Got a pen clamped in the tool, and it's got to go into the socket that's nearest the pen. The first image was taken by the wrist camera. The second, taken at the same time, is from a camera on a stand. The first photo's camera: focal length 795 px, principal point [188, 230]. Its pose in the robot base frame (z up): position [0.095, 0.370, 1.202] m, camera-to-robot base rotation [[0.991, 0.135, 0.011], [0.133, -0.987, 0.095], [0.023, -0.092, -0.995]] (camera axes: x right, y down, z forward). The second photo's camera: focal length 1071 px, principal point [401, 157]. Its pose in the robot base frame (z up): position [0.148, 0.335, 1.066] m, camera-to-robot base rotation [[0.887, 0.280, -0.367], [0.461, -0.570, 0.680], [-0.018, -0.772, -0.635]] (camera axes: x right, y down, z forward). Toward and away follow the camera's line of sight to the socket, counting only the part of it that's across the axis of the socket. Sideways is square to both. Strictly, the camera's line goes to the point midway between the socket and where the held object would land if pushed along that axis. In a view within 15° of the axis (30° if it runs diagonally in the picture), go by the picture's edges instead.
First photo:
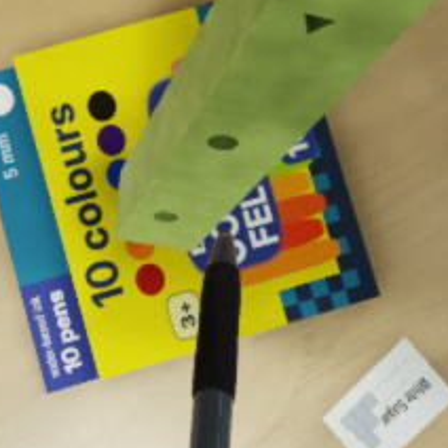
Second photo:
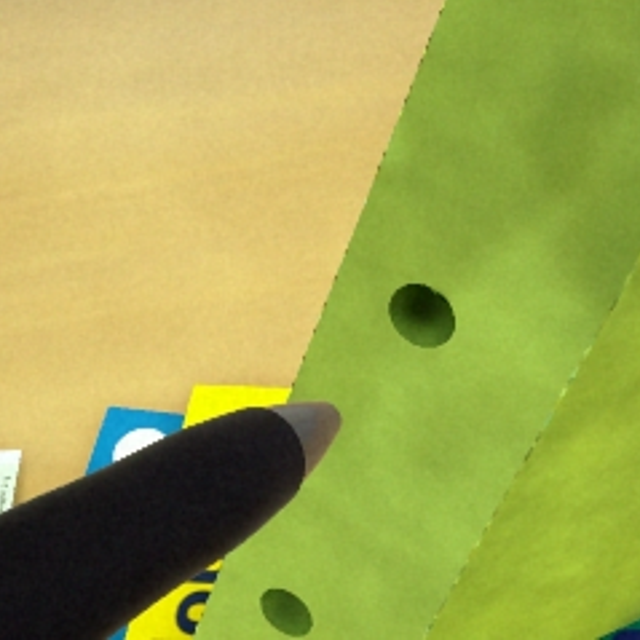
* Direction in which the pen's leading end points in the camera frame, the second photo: [0.38, -0.03, 0.92]
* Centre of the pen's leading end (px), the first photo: [225, 233]

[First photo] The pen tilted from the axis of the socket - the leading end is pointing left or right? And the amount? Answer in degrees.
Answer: Right, 1°

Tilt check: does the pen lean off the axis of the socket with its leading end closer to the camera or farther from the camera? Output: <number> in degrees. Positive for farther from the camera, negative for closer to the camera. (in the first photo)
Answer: 18
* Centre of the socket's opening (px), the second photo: [421, 316]
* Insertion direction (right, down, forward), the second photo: [0.40, -0.34, 0.85]
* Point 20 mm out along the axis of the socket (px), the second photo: [357, 395]
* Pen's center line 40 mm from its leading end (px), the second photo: [71, 565]
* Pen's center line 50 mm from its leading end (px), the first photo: [213, 387]
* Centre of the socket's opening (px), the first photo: [222, 142]
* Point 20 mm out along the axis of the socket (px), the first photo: [219, 201]
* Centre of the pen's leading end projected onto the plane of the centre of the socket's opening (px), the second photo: [438, 282]
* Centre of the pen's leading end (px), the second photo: [325, 419]
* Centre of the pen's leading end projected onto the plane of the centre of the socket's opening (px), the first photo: [230, 134]
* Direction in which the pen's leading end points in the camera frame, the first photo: [0.09, -0.76, 0.64]

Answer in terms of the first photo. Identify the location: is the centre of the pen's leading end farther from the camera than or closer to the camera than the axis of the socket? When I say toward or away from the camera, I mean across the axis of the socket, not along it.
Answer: Closer

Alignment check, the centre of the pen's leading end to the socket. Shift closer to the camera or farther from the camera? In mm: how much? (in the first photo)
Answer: Farther, 5.6 mm
